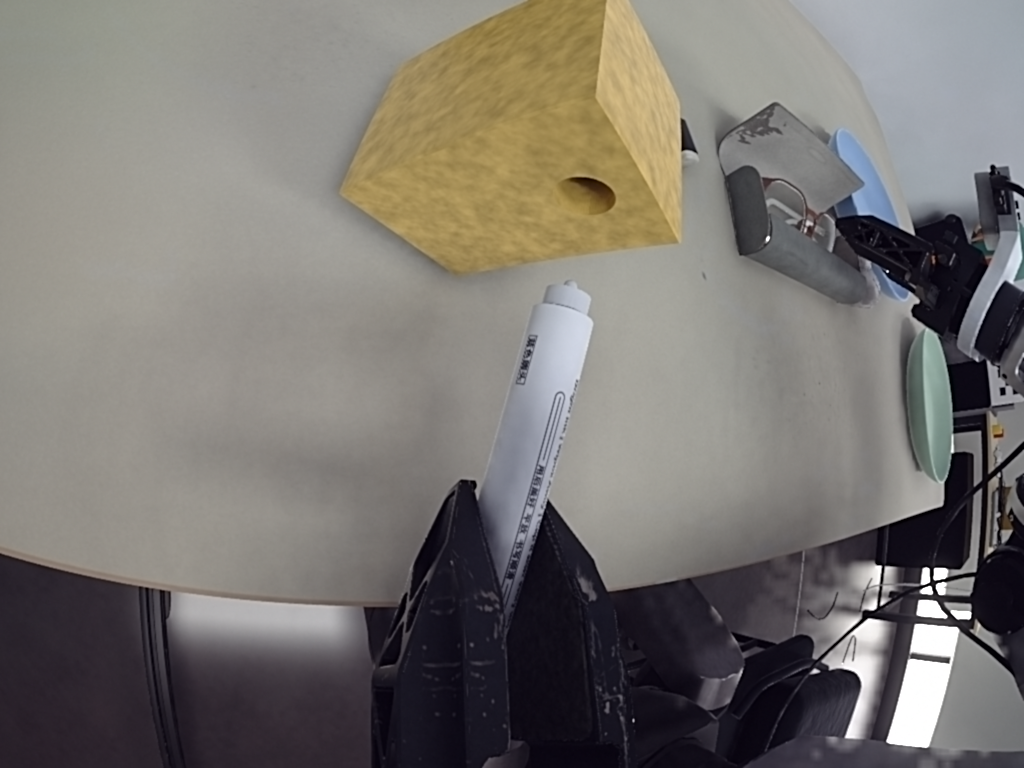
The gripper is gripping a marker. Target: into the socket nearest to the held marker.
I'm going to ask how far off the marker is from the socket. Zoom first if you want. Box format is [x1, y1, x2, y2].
[290, 80, 820, 610]
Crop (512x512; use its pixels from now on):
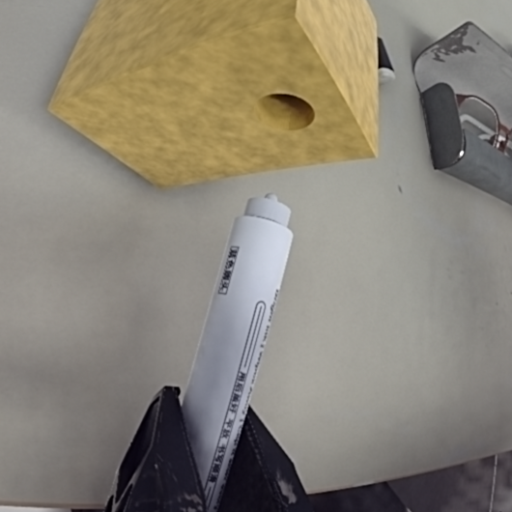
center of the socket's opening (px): [284, 112]
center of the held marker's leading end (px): [272, 193]
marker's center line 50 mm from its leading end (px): [211, 417]
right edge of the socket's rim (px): [314, 117]
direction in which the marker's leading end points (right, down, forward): [0.27, -0.96, 0.11]
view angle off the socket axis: 52°
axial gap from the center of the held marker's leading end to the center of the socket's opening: 25.1 mm
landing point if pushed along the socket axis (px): [284, 105]
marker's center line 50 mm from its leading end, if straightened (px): [234, 425]
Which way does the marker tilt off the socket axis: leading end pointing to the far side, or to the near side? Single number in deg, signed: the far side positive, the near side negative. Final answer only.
-7
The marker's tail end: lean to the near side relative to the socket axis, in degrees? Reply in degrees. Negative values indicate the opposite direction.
-7
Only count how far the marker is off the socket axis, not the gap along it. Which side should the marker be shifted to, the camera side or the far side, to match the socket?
The far side, 3.1 mm.
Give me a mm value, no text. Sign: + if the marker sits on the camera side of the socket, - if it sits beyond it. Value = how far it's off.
3.1
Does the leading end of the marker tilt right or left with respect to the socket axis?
right
